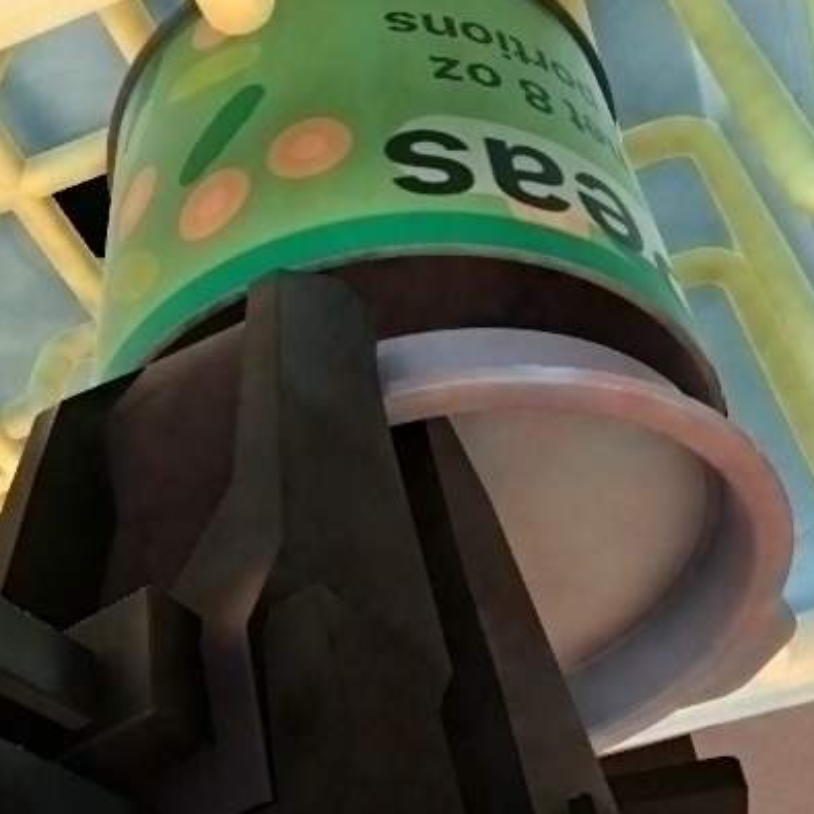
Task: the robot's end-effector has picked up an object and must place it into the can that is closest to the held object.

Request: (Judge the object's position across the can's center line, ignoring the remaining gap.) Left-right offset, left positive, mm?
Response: -1.5 mm
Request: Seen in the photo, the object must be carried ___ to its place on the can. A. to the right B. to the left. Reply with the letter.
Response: B
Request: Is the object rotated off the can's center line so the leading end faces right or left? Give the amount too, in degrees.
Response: 4.1° left
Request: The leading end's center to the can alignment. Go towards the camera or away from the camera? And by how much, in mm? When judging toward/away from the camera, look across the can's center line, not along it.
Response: 4.0 mm towards
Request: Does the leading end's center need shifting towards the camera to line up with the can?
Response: yes
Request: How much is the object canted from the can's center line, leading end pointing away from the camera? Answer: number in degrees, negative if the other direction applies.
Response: 0.5
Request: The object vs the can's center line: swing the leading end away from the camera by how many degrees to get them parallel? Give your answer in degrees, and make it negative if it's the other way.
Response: -0.5
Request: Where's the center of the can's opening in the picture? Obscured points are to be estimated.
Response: [407, 493]
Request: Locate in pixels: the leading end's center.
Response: [430, 546]
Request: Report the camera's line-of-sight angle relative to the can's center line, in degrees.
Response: 51.1
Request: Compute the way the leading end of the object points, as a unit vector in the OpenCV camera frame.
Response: [-0.15, -0.68, 0.72]
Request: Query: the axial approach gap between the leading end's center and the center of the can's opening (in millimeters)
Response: 3.8
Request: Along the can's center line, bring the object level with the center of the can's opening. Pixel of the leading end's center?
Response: [426, 516]
